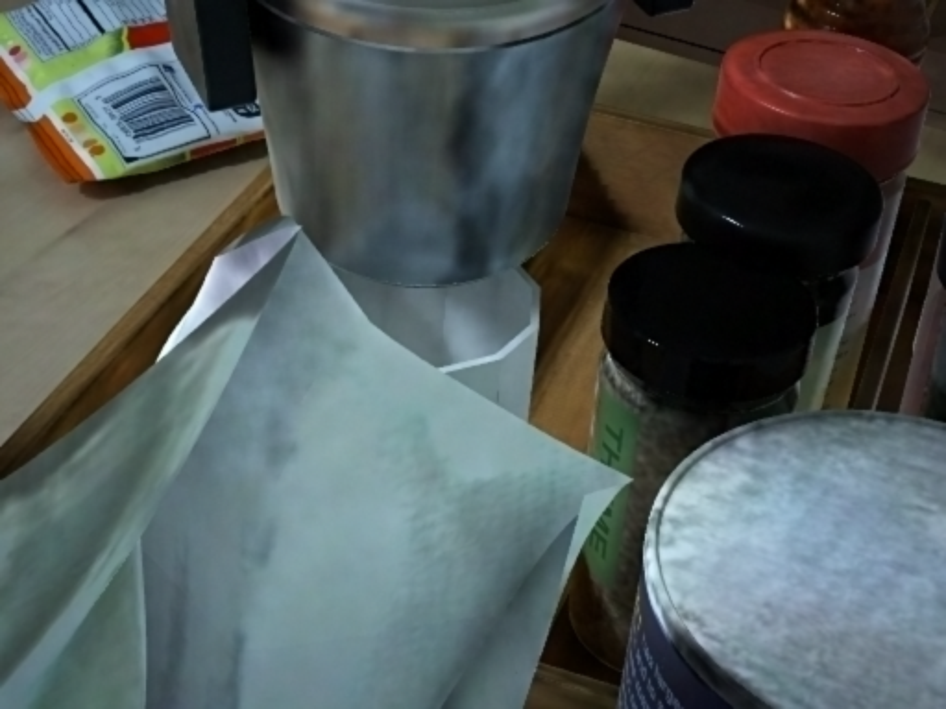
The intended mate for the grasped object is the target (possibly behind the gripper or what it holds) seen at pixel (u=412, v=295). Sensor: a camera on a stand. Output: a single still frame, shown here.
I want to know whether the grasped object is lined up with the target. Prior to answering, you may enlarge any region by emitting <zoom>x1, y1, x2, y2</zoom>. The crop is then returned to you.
<zoom>100, 0, 690, 590</zoom>
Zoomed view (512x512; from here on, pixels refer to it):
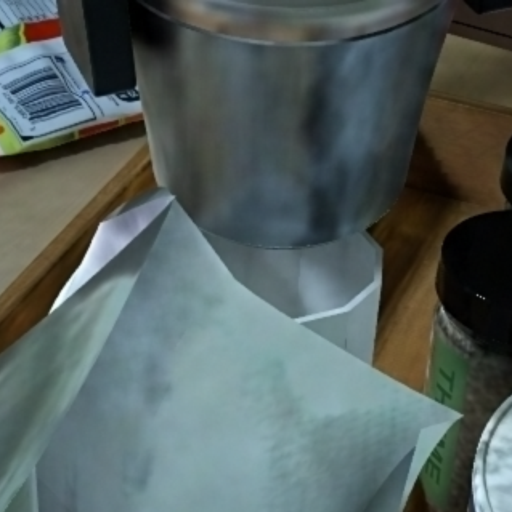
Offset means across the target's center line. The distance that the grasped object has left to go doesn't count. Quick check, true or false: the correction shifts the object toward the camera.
True
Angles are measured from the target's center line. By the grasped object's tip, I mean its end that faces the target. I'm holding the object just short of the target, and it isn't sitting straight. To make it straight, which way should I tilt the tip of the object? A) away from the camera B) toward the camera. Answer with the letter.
B
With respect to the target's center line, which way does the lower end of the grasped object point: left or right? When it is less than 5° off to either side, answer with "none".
none
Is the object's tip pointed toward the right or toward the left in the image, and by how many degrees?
Toward the right, 2°
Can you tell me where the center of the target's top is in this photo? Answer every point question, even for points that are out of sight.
[271, 255]
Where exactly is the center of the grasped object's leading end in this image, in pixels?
[280, 161]
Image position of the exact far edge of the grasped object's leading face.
[285, 80]
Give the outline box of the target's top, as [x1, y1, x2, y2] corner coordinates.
[157, 195, 383, 323]
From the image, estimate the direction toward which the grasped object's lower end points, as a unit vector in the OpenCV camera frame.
[-0.04, 0.68, 0.73]
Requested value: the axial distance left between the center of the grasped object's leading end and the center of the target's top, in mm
12
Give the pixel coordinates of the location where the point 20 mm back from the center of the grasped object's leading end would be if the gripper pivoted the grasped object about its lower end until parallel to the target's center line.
[286, 67]
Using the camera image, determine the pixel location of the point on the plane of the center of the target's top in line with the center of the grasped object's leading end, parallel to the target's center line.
[277, 212]
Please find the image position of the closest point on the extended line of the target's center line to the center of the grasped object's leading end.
[274, 203]
